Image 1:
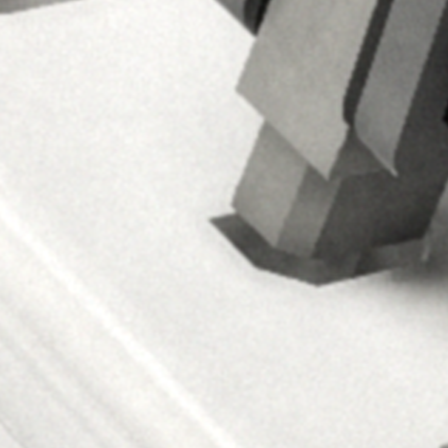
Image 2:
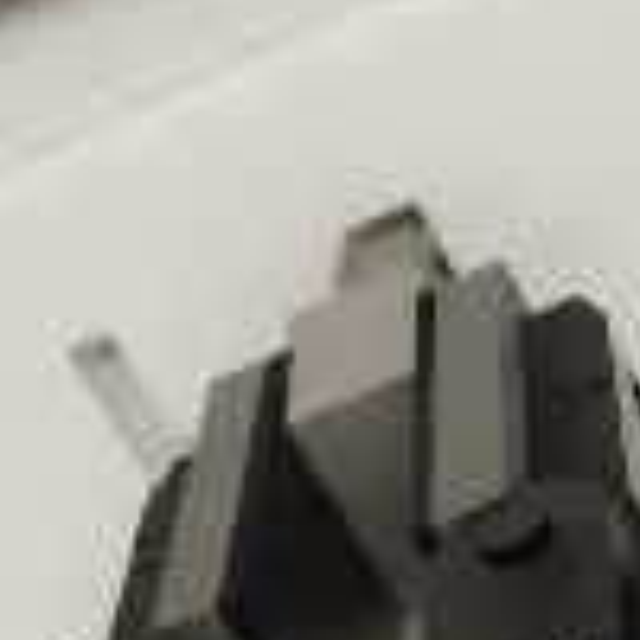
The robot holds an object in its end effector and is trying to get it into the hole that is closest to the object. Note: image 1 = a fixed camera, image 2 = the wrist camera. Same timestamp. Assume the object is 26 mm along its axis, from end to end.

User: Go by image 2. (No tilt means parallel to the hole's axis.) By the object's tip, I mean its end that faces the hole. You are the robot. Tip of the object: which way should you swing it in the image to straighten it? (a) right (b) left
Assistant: a
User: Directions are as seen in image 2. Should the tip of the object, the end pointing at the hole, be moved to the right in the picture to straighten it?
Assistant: Yes
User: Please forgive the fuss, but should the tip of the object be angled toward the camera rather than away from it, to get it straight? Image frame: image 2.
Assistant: No
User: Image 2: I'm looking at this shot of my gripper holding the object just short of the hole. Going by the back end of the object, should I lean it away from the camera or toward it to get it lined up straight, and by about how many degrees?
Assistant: Toward the camera, 4°
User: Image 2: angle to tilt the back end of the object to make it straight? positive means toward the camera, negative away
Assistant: +4°
